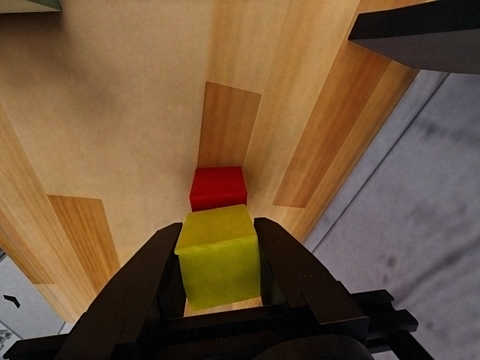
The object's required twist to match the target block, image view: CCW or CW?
CW

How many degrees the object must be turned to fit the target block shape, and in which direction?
5° clockwise

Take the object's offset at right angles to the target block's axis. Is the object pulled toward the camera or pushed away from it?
pushed

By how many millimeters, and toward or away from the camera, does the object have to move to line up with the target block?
4.4 mm toward the camera.

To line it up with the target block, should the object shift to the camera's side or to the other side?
the camera's side

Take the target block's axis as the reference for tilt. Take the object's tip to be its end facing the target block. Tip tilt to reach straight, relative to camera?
18° toward the camera.

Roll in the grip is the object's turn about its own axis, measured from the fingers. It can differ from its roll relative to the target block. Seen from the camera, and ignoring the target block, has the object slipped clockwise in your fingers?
No

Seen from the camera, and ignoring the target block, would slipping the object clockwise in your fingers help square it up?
Yes

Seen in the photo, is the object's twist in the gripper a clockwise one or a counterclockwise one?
It's a counterclockwise twist.
